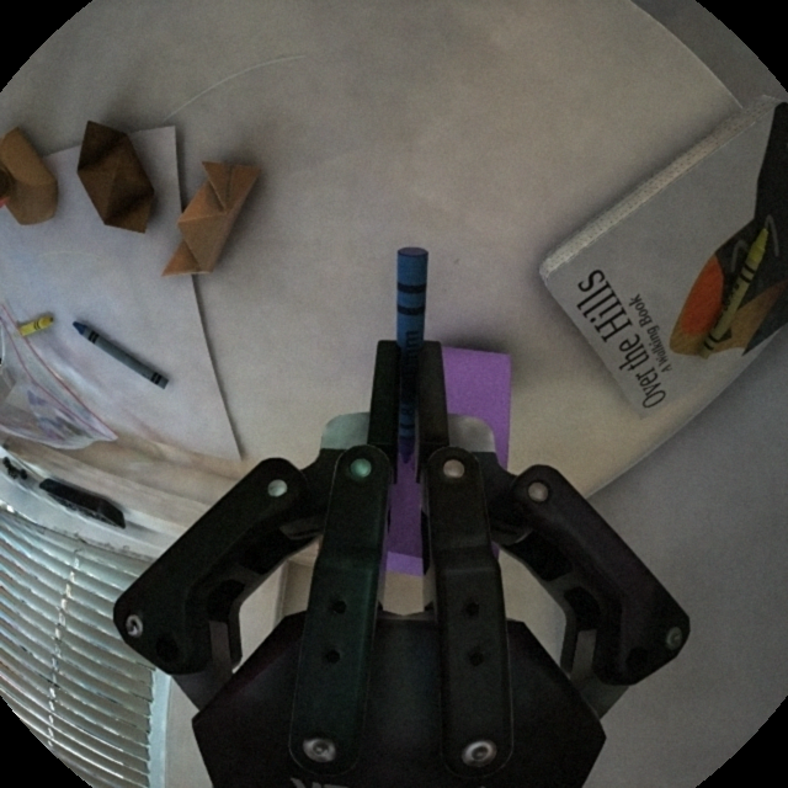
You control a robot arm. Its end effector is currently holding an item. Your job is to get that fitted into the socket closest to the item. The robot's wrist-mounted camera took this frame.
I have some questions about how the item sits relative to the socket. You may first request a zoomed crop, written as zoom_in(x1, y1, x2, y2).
zoom_in(330, 370, 460, 500)
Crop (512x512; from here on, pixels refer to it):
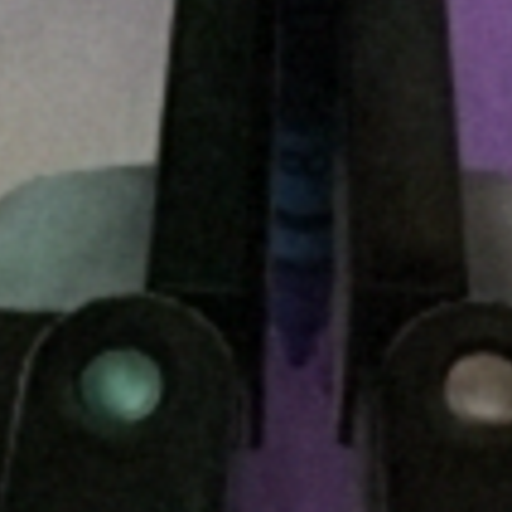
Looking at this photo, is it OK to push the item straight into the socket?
No. Swing the item's back end 5 degrees left and 8 degrees toward the camera, pivoting on its leading end. Move the item 6.2 mm right. Then guide it straight in.
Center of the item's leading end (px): (296, 361)
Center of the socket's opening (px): (355, 367)
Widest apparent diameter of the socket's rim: 85 px
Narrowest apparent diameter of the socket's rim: 74 px
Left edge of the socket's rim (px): (313, 370)
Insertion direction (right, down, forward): [0.08, 0.65, 0.76]
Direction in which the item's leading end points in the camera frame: [0.00, 0.75, 0.67]
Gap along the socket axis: 2.6 mm
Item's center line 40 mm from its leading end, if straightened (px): (269, 119)
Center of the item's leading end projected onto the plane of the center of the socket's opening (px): (298, 373)
